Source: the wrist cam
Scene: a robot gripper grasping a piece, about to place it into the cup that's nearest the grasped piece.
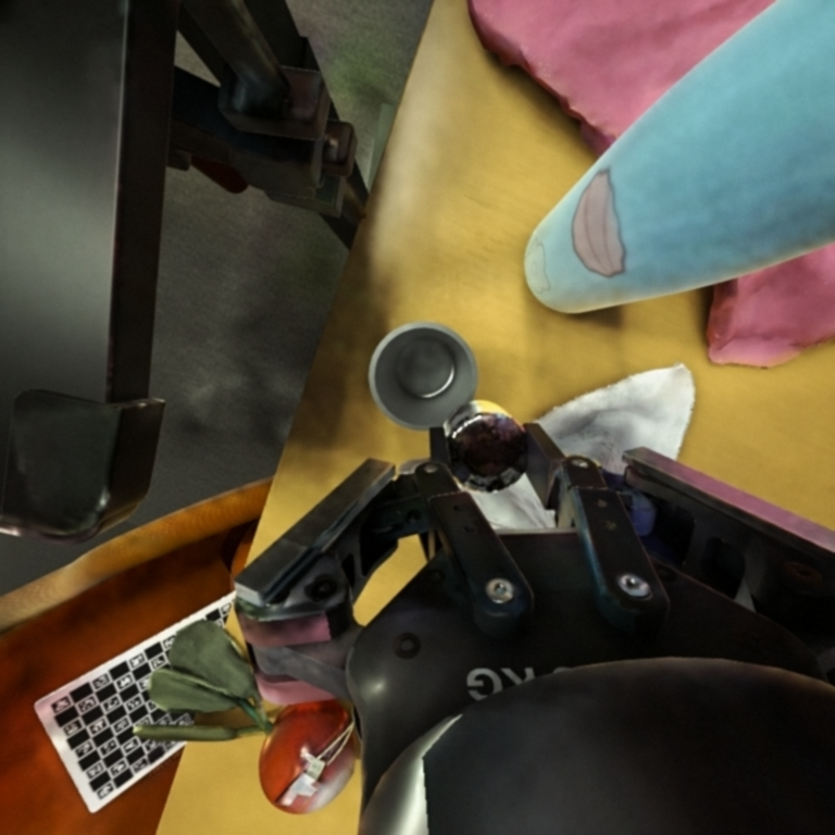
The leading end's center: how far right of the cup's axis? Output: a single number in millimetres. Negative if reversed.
28.5
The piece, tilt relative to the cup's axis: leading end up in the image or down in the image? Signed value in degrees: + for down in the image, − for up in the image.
-0.4
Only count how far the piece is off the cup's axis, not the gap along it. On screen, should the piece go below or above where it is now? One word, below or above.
above
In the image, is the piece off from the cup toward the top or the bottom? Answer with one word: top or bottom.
bottom
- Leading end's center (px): [478, 436]
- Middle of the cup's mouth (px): [423, 377]
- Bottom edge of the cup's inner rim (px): [423, 425]
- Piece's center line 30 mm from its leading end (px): [487, 454]
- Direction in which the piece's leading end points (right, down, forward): [0.03, -0.21, 0.98]
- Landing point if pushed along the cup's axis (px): [475, 431]
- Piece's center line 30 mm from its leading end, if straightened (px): [487, 453]
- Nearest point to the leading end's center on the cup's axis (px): [422, 379]
